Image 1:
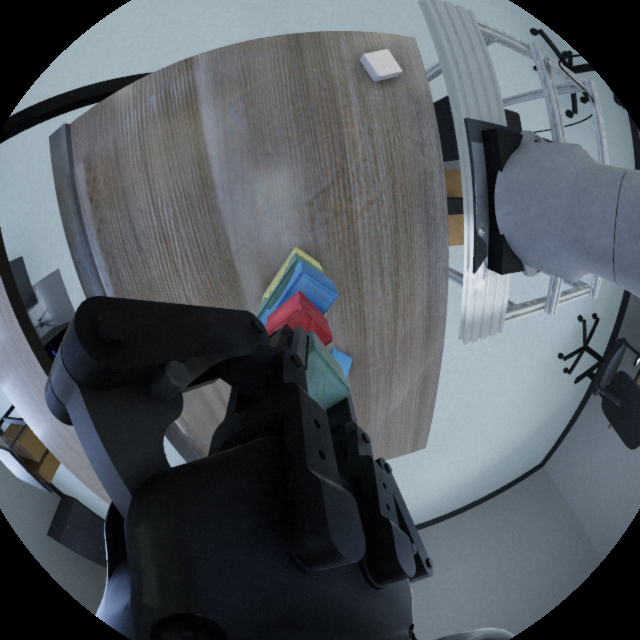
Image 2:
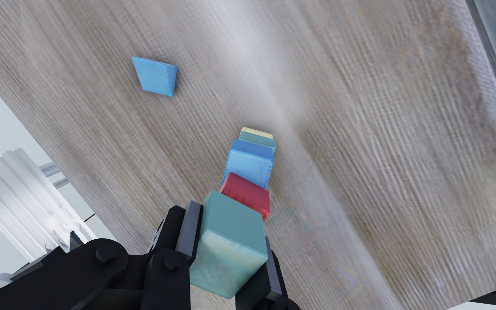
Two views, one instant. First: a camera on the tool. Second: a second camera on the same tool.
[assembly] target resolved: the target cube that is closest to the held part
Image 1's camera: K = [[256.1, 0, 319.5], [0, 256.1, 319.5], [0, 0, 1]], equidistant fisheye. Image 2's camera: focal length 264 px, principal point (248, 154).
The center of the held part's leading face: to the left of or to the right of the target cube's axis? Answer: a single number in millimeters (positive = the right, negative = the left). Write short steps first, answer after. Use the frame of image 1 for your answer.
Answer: Leading end at (305, 364), target cube at (299, 340)
Gap along the axis ≈ 12.7 mm
Pushed straight on, it lands at (303, 351)
Its miss has a component of 3.3 px to the right
Scale that way ≈ 1.71 px/mm
Offset = 3.3 / 1.71 = 1.9 mm
=> +1.9
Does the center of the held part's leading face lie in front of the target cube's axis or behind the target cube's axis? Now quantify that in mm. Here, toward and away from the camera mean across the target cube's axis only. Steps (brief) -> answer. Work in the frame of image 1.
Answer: Image 1: leading end at (305, 364), target cube at (299, 340)
Image 2: leading end at (222, 221), target cube at (235, 221)
Let g be the gap along the axis, d the offset away from image 1's camera, and s the offset to the right in image 1
s ≈ 1.9 mm
In image 1 it looks 13.6 mm out along the axis: 0.51 g + 0.86 d - 0.01 s = 13.6
In image 2 it looks 1.5 mm out along the axis: 0.5 g - 0.7 d + 0.51 s = 1.5
Solving: g = 12.7 mm, d = 8.3 mm
=> behind, 8.3 mm
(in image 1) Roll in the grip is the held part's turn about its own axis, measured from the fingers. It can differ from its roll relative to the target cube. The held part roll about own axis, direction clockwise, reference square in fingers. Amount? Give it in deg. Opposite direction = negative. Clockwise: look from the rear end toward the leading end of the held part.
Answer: +1
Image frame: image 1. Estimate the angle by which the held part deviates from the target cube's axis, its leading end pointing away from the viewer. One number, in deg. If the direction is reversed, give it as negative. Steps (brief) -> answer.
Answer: If it were straight, the held part would be seen about 36° from end-on
It's seen about 25° from end-on
Its rear end leans 36 - 25 = 11° toward the viewer, so its leading end points away from the viewer
=> +11
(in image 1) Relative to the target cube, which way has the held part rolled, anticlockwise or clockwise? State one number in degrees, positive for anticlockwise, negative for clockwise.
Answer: -5
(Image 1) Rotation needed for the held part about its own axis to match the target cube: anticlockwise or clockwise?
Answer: anticlockwise
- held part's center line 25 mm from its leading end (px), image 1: (307, 386)
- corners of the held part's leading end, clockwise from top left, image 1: (266, 360), (311, 328), (342, 367), (299, 396)
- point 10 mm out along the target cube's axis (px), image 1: (299, 349)
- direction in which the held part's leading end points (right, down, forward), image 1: [-0.10, -0.26, 0.96]
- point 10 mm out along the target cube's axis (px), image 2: (233, 231)
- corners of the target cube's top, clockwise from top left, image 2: (224, 188), (270, 212), (245, 252), (201, 229)
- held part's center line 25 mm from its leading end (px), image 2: (218, 260)
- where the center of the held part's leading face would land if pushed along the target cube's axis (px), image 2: (225, 210)
